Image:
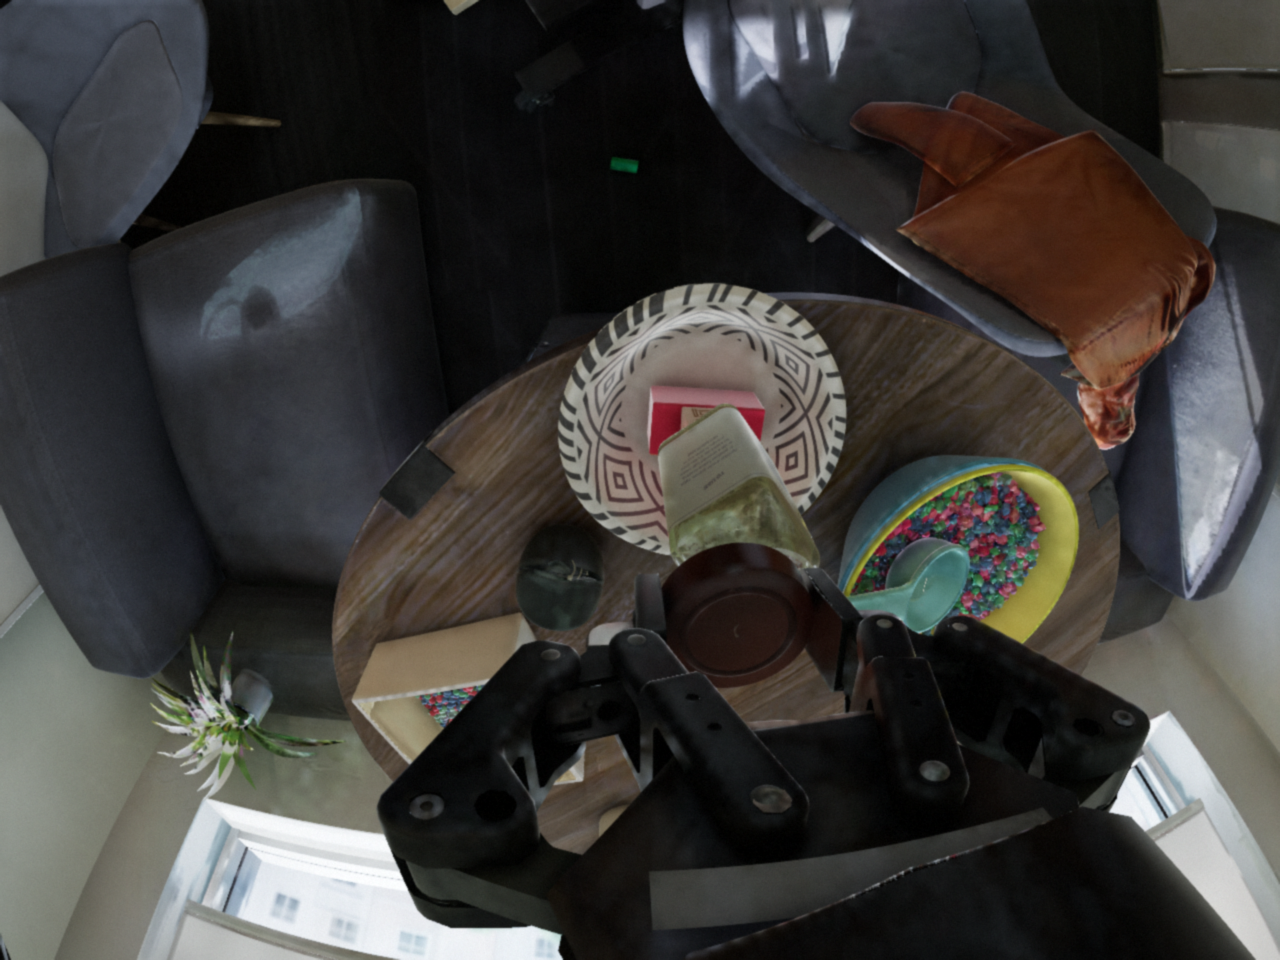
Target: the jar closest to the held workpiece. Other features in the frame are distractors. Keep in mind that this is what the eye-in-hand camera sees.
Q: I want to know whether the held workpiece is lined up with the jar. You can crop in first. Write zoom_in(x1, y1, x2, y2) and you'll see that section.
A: zoom_in(550, 460, 860, 770)
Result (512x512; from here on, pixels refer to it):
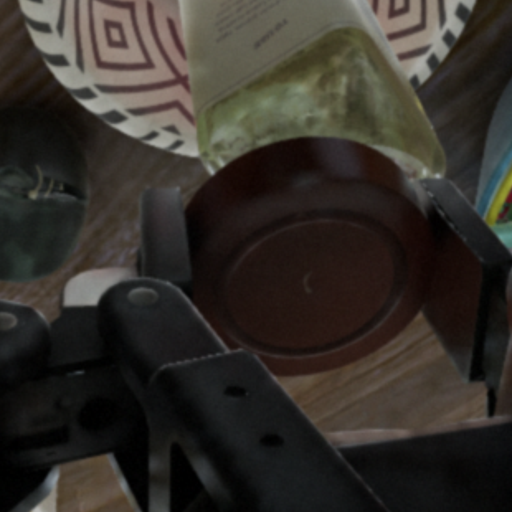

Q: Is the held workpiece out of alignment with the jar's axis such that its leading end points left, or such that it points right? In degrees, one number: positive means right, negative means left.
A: -1

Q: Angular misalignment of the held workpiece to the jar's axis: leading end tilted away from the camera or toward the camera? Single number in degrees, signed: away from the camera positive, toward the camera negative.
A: 1

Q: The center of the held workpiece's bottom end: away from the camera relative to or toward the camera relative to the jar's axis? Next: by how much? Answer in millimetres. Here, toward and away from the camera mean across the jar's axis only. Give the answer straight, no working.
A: Toward, 9.3 mm
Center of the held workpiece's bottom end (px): (299, 241)
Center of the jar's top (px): (347, 226)
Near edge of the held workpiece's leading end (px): (269, 142)
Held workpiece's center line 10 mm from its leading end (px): (309, 279)
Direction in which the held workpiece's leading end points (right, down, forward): [-0.04, -0.46, 0.89]
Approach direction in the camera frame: [-0.03, -0.47, 0.88]
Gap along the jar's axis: 10.6 mm
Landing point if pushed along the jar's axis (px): (290, 204)
